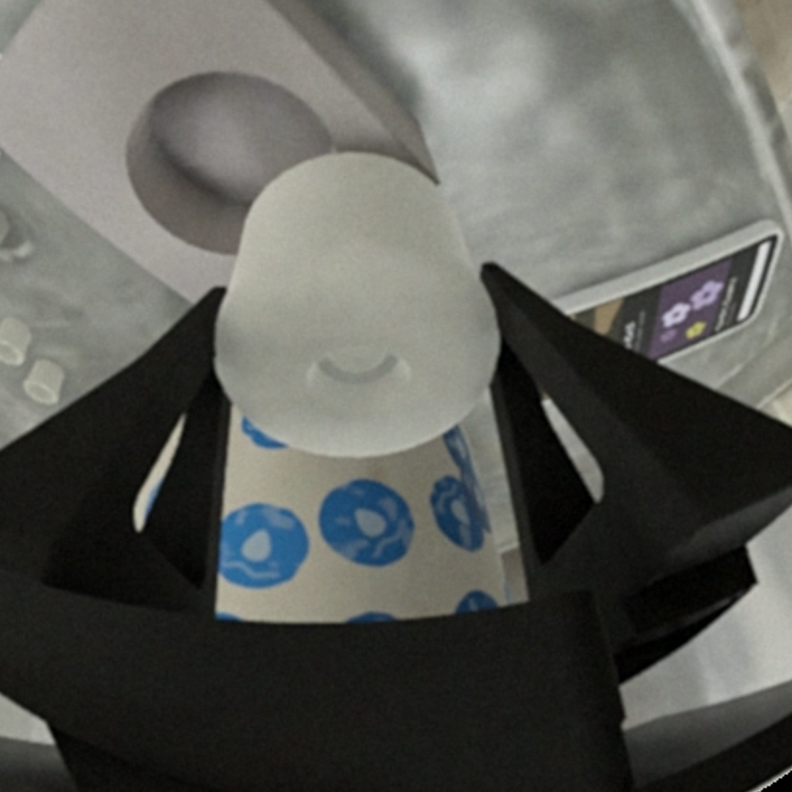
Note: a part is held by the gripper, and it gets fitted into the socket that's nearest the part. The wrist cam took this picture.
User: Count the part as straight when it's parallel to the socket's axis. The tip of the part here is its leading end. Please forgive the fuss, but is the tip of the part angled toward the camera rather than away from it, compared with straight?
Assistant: No

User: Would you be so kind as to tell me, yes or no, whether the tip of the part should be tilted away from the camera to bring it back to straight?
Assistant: No

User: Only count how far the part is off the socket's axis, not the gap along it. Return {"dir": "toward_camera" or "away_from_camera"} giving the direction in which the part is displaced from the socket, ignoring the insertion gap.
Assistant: {"dir": "away_from_camera"}

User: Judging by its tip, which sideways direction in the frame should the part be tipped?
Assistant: Left

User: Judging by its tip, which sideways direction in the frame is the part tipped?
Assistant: Right

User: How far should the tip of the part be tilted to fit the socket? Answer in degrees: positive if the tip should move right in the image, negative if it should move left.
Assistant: -2°

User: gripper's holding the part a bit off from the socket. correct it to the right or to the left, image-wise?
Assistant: to the left

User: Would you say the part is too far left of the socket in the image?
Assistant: No
